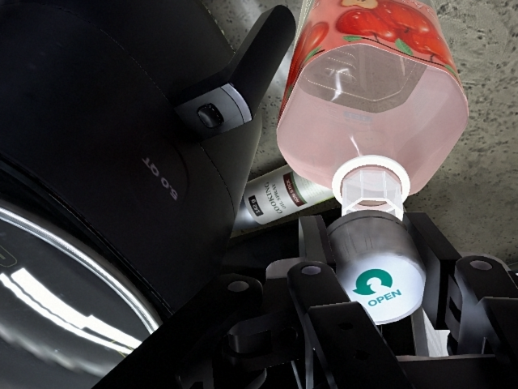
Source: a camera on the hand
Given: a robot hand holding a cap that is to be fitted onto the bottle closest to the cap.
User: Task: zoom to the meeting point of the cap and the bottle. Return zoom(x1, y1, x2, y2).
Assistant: zoom(228, 50, 518, 340)
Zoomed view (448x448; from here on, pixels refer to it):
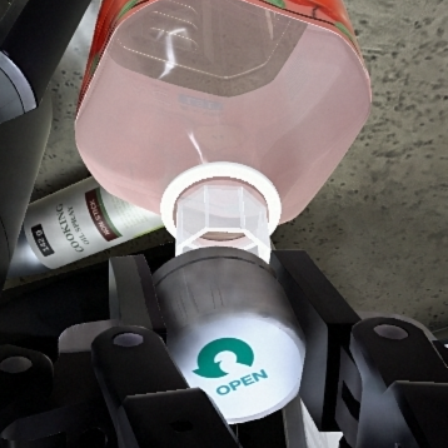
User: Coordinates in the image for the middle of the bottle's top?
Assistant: [221, 262]
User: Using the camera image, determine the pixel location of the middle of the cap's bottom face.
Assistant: [210, 306]
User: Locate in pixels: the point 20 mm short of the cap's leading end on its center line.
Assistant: [228, 368]
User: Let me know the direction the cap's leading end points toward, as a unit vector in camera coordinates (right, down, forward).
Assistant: [0.01, -0.51, 0.86]
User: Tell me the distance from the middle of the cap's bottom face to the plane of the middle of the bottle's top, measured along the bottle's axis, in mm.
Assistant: 29.7 mm
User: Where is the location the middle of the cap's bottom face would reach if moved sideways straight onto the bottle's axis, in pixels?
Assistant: [227, 351]
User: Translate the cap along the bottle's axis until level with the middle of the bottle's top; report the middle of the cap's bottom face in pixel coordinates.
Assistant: [207, 218]
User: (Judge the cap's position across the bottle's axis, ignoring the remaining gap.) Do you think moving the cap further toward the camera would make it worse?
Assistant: Yes
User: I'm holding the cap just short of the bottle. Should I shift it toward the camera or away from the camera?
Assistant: I should shift it away from the camera.
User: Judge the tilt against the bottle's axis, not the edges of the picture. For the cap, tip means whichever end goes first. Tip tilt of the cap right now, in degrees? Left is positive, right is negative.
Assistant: +9°
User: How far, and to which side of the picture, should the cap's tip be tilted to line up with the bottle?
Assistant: 9° to the right
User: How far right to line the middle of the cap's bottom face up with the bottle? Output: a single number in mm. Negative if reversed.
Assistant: 3.1
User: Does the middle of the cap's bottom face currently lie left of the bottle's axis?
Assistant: Yes
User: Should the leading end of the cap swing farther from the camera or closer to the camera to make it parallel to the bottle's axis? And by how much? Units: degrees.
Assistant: Closer, 9°
